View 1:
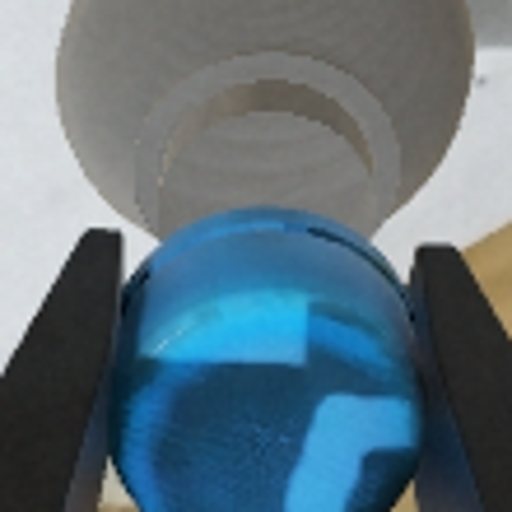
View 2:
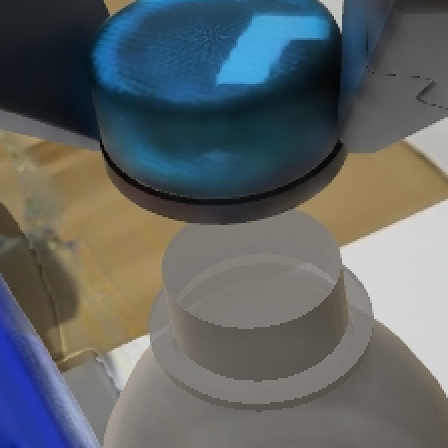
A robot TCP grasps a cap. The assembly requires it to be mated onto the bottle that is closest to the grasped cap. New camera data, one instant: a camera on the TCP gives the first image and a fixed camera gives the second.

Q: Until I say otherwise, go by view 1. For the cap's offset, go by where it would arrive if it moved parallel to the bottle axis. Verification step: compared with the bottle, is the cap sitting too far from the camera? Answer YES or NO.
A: YES
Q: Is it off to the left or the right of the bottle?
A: left
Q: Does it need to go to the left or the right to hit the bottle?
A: right
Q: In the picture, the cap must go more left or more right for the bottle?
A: More right
